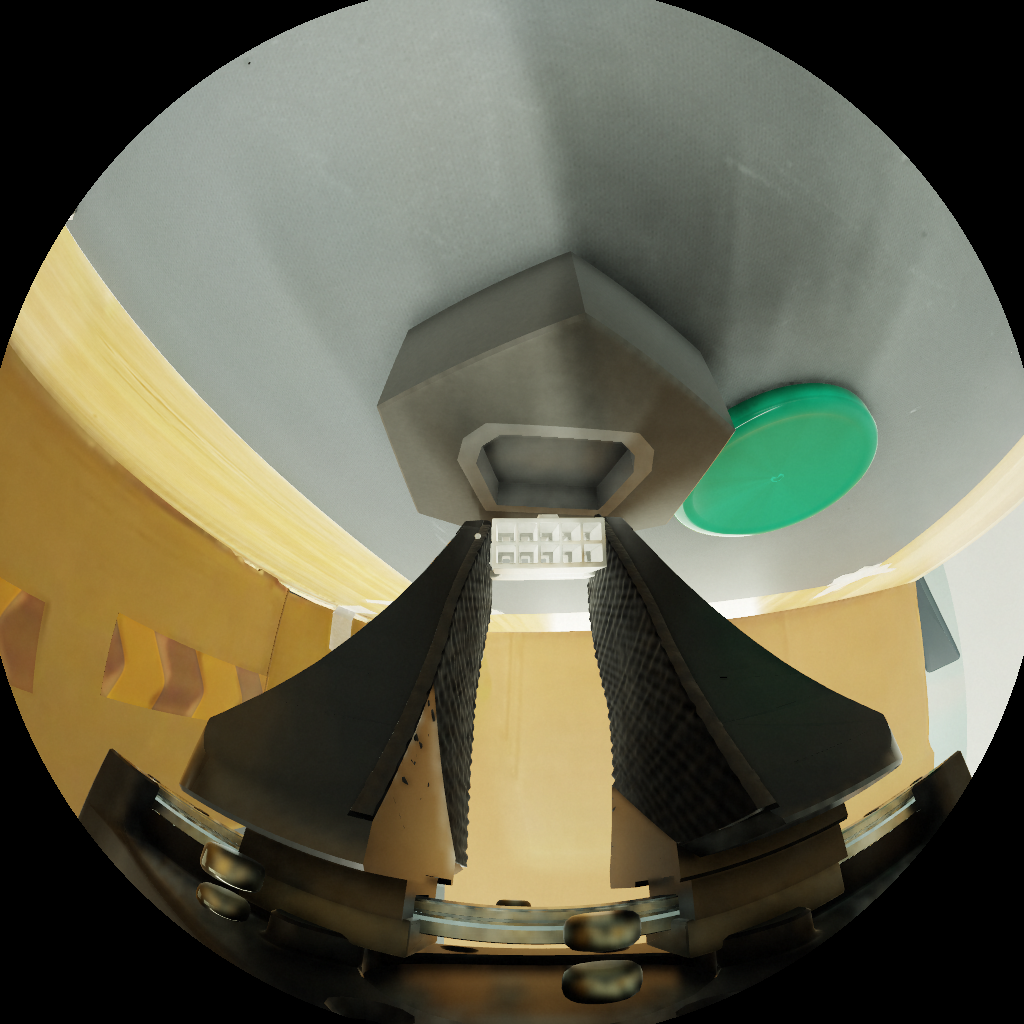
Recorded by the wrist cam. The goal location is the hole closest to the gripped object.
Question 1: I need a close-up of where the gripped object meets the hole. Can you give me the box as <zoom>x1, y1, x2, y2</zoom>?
<zoom>370, 360, 640, 630</zoom>
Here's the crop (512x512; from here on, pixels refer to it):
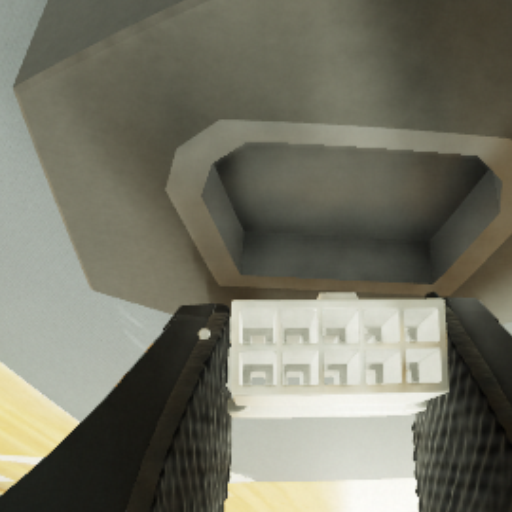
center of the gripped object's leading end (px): (328, 312)
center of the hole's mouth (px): (350, 222)
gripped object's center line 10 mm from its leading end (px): (330, 396)
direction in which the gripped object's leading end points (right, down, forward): [-0.01, -0.97, 0.24]
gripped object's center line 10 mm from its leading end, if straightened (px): (327, 391)
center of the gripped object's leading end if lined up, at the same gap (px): (351, 288)
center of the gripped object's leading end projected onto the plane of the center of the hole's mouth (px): (328, 249)
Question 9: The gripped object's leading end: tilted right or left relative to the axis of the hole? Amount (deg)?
1 deg left
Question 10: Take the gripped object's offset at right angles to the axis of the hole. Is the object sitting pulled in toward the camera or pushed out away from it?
Pushed out away from the camera, 6 mm.
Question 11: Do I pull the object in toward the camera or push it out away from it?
Pull it in toward the camera, 6 mm.
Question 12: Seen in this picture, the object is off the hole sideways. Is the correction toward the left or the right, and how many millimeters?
Toward the right, 3 mm
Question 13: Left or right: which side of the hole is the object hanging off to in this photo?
left
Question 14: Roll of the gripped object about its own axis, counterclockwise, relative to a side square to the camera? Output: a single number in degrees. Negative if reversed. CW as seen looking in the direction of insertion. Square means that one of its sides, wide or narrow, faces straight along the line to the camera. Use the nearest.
-6
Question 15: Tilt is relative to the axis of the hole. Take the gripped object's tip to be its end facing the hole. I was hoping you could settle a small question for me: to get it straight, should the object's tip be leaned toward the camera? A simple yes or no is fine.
No
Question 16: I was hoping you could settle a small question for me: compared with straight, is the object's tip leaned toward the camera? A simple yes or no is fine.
Yes
